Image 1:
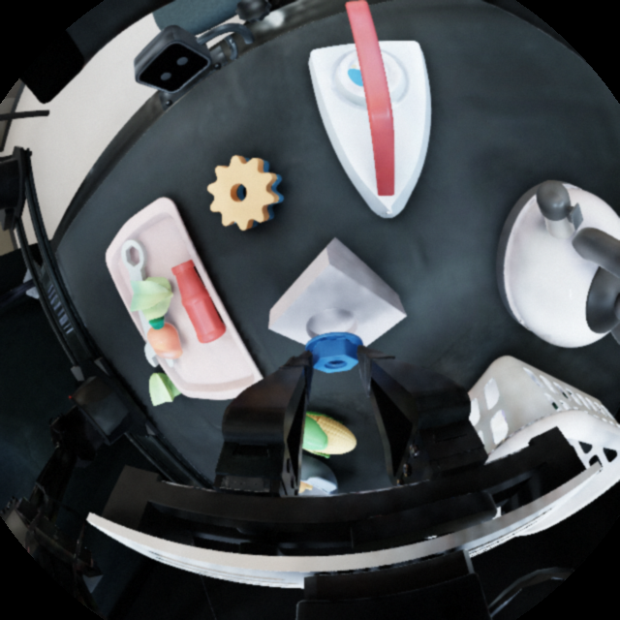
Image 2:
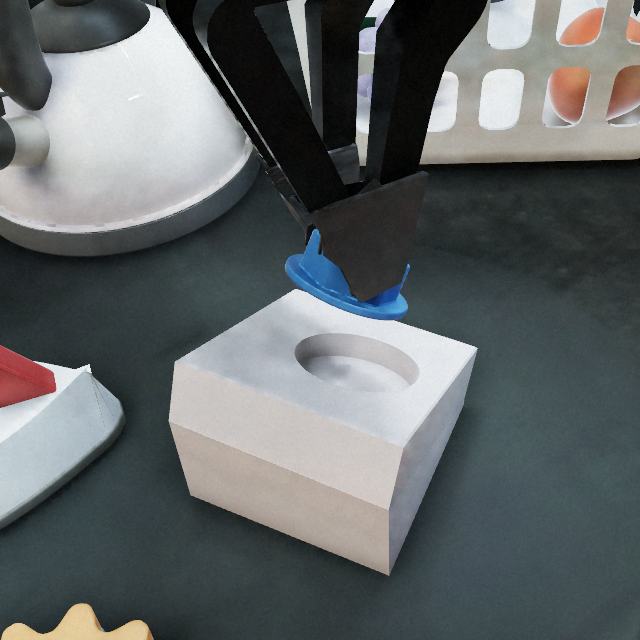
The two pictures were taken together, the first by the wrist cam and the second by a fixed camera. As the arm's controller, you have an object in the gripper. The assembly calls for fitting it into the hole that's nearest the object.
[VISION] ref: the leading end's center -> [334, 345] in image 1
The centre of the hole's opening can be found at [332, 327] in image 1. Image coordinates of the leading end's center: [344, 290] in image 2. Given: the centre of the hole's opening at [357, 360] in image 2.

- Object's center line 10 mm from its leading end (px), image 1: [335, 360]
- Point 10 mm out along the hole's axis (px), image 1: [333, 338]
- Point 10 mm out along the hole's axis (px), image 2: [363, 328]
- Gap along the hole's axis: 21.5 mm
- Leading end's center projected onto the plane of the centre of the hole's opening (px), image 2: [331, 362]
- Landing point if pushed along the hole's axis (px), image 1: [330, 319]
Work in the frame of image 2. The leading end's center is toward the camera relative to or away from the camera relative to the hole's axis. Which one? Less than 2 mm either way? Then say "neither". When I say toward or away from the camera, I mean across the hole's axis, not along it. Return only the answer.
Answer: Toward
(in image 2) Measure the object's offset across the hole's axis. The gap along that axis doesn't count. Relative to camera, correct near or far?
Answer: Far
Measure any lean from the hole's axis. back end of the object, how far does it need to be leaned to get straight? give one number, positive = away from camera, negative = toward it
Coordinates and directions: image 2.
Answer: -3°
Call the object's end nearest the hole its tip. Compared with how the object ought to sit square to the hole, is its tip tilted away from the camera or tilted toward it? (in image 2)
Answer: Toward it
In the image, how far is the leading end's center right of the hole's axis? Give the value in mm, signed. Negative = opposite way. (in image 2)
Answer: -6.9
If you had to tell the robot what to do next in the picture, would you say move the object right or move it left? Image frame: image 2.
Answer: I'd say move it right.
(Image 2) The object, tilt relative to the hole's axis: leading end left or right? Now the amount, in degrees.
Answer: 11° left
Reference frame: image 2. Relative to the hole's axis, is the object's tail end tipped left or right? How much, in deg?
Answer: 11° right
